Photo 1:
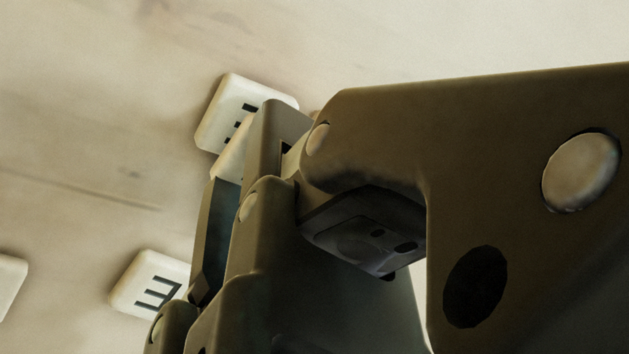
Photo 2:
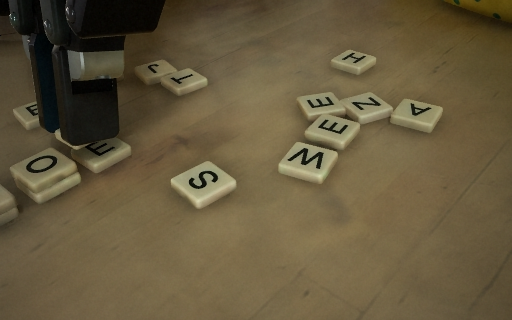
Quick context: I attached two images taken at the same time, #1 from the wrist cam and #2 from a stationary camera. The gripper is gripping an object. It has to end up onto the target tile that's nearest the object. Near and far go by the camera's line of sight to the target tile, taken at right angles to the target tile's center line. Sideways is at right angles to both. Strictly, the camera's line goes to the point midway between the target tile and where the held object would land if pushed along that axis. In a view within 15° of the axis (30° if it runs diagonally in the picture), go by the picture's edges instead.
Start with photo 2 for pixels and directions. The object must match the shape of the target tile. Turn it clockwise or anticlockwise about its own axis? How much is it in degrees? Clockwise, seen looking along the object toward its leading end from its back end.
anticlockwise, 3 degrees
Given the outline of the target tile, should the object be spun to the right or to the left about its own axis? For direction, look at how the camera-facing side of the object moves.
right
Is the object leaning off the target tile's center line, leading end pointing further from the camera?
no
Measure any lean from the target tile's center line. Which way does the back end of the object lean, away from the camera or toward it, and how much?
Away from the camera, 5 degrees.
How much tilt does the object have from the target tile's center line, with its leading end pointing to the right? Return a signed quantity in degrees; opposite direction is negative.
4
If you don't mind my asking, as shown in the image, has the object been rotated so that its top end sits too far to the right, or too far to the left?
Its top end sits 4° too far to the left.
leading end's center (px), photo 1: (264, 155)
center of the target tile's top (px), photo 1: (248, 127)
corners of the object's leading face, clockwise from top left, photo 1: (249, 109), (320, 138), (277, 196), (206, 173)
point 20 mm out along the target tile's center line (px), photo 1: (267, 174)
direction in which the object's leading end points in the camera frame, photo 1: [-0.24, -0.64, 0.73]
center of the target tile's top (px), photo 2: (100, 147)
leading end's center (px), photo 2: (86, 134)
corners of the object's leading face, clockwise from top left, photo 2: (55, 138), (95, 119), (118, 129), (76, 150)
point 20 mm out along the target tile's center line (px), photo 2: (89, 105)
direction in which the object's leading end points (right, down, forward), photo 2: [0.14, 0.84, 0.53]
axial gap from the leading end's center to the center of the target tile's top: 7.5 mm
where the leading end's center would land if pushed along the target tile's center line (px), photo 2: (90, 149)
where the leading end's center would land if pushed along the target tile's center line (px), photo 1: (257, 139)
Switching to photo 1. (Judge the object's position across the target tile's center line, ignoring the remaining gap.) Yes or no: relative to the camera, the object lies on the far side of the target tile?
Yes
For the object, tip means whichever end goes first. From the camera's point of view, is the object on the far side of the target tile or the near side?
The far side
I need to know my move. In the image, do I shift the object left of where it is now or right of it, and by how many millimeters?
Left of it, 0.8 mm
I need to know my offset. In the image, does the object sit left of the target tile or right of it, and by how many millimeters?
Right of it, 0.8 mm
